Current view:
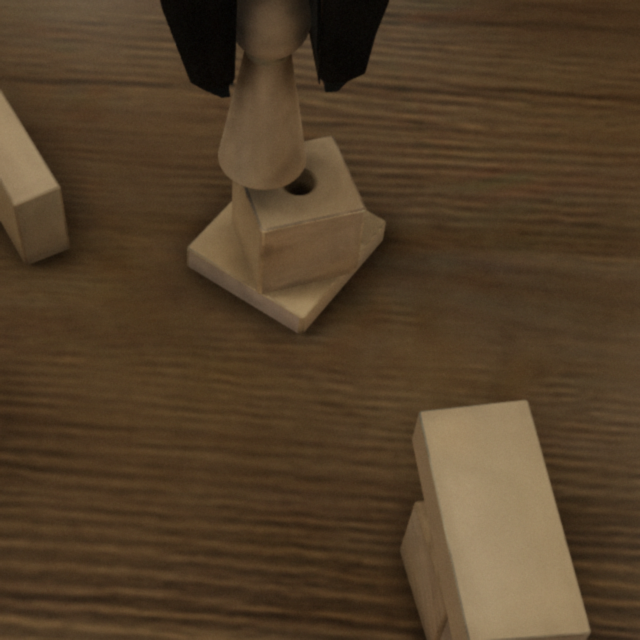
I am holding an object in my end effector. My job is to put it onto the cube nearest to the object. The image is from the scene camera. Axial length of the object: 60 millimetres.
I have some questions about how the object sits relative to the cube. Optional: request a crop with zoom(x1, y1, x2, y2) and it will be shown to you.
zoom(120, 0, 430, 310)
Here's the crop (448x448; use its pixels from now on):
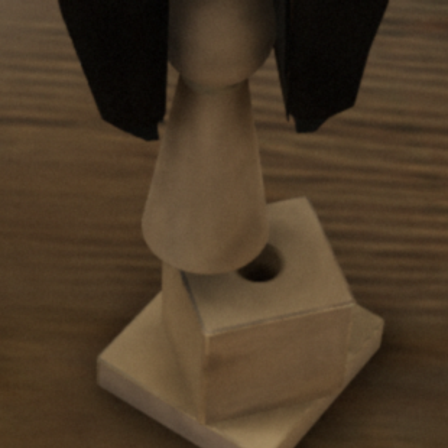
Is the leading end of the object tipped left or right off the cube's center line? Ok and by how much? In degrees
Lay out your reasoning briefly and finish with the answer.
Leading end at (205, 228)
50 mm back along its center line: (216, 25)
If it were straight, that would be at (213, 29)
The difference has a component of 2.7 px right
At about 5.92 px/mm, that's 2.7 / 5.92 = 0.5 mm
Its rear end leans asin(0.5 / 50) = 1° that way, so its leading end points left
Answer: left, 1°
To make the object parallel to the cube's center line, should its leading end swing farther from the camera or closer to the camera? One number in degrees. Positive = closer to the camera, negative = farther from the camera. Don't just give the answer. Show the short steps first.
If it were straight, the object would be seen about 42° from end-on
It's seen about 43° from end-on
Its rear end leans 43 - 42 = 1° farther from the camera, so its leading end points closer to the camera
Answer: -1
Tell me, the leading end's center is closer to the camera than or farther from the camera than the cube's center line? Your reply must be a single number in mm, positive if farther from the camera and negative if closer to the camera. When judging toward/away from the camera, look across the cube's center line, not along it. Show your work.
Leading end at (205, 228), cube at (258, 262)
Gap along the axis ≈ 8.4 mm
Pushed straight on, it lands at (204, 257)
Its miss has a component of 1.6 px farther from the camera
Scale that way ≈ 3.88 px/mm
Offset = 1.6 / 3.88 = 0.4 mm
Answer: 0.4
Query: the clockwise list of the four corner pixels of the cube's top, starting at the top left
(160, 223), (309, 193), (358, 302), (204, 336)
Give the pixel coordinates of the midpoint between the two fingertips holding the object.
(219, 89)
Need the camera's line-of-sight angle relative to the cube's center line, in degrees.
41°
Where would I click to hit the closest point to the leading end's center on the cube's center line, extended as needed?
(260, 233)
